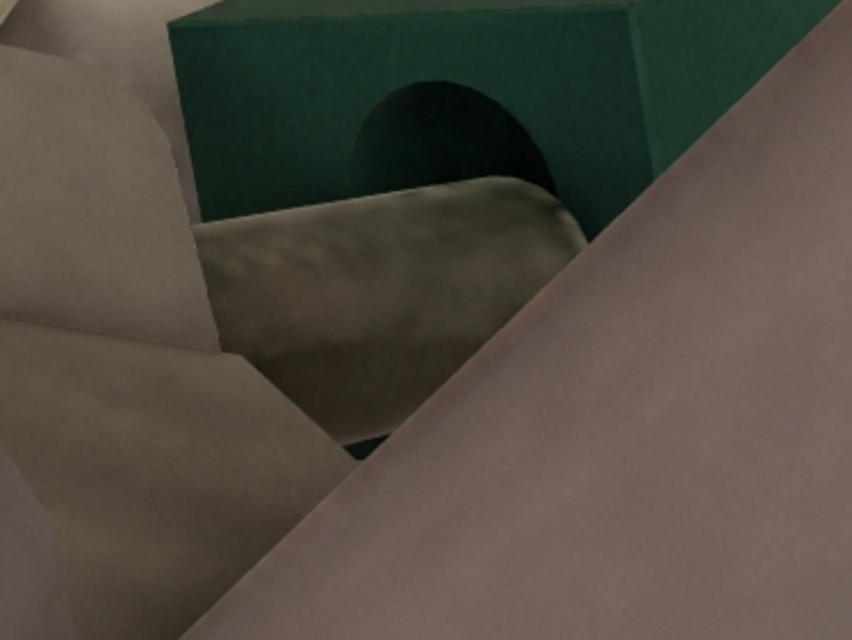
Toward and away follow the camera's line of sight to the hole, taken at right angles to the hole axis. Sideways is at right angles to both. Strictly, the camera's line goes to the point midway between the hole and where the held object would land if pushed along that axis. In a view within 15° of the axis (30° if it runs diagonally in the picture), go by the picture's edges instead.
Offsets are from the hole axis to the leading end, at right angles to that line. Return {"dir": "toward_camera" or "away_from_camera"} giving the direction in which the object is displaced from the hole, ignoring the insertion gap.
{"dir": "toward_camera"}
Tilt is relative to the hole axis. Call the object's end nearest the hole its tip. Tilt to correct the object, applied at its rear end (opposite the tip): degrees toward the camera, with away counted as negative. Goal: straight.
1.5°
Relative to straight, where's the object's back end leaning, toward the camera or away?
It's leaning away from the camera.
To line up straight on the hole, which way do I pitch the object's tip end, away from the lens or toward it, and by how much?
Away from the lens, 1.5°
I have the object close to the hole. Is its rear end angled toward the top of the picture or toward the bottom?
Top
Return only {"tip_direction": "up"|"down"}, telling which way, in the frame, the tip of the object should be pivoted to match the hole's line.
{"tip_direction": "up"}
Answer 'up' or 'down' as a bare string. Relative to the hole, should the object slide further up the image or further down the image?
up
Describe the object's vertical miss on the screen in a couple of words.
Too far down
